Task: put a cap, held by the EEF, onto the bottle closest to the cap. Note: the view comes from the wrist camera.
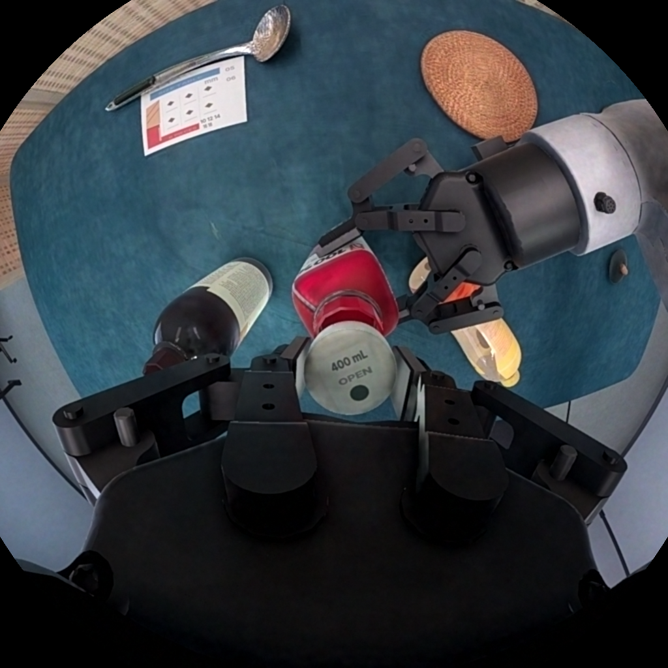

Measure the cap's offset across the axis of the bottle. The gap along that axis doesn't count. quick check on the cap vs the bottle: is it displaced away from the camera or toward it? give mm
away from the camera, 8 mm
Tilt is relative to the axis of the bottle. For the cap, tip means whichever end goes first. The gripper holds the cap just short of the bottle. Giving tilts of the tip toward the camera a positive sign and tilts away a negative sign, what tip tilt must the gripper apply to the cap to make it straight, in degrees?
+15°
